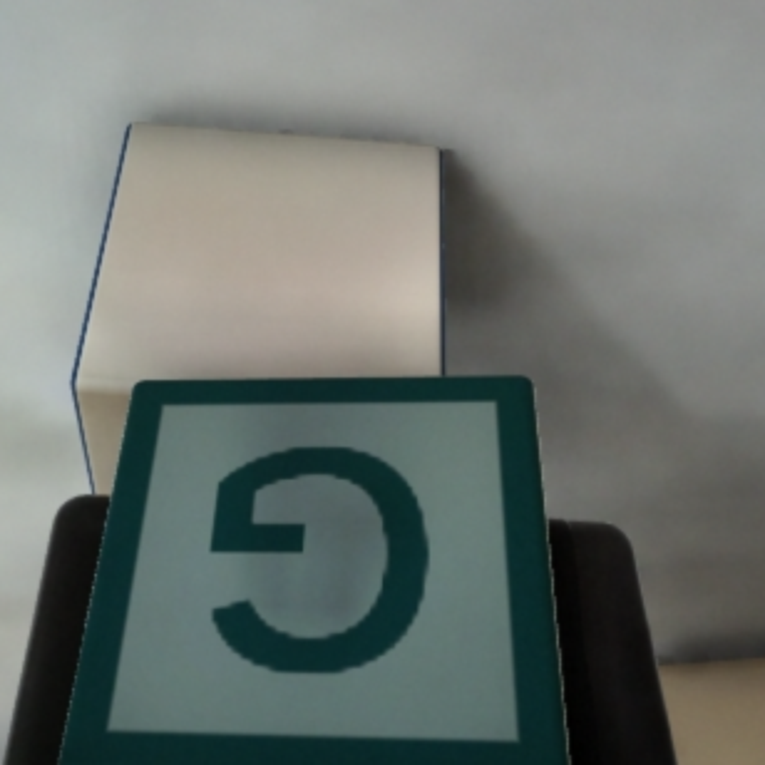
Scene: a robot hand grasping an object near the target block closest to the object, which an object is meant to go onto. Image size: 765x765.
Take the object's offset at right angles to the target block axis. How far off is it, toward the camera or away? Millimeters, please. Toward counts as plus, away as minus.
+5.9 mm

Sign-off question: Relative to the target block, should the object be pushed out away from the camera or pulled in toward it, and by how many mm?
Out away from the camera, 5.9 mm

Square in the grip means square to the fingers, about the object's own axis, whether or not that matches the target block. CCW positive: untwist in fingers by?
-8.4°

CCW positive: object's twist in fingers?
+8.4°

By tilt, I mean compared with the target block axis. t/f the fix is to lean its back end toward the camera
false

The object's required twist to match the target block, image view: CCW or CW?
CW

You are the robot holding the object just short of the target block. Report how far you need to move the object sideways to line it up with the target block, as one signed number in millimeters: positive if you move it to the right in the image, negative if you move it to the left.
-7.6 mm
